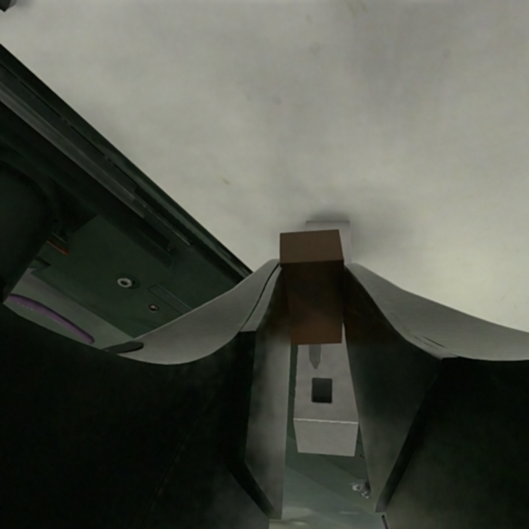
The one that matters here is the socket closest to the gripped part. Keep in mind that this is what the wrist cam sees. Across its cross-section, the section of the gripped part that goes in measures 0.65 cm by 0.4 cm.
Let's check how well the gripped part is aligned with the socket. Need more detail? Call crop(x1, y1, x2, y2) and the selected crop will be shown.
crop(260, 280, 420, 440)
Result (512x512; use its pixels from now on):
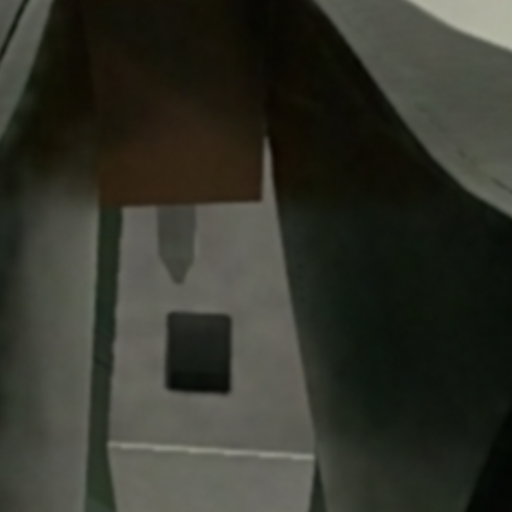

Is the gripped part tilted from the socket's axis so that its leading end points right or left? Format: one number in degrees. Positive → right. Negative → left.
0

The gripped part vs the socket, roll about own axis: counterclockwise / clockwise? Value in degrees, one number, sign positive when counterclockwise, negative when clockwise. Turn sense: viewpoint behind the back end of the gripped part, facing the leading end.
5

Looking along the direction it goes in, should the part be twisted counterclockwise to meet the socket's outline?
No.

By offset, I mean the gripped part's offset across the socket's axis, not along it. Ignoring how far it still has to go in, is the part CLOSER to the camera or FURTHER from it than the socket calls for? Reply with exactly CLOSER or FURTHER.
CLOSER

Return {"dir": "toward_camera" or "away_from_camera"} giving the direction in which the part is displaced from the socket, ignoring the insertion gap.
{"dir": "toward_camera"}

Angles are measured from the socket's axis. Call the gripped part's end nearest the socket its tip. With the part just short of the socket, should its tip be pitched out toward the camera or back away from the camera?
Back away from the camera

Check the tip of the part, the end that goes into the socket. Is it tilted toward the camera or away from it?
Toward the camera

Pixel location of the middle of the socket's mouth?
(198, 351)

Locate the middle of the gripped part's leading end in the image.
(178, 270)

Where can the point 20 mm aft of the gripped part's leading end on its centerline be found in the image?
(173, 153)

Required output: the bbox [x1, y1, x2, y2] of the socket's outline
[163, 311, 231, 394]

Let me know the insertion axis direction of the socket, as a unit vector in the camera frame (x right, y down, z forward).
[0.11, 0.68, 0.73]

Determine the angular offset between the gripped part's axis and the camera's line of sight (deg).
35

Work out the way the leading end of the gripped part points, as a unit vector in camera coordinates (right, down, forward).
[0.11, 0.75, 0.66]

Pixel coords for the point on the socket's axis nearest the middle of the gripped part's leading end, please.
(195, 224)

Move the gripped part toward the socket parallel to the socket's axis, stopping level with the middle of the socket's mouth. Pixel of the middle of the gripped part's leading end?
(183, 394)

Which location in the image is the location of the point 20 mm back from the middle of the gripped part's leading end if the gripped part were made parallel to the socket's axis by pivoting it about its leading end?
(173, 169)
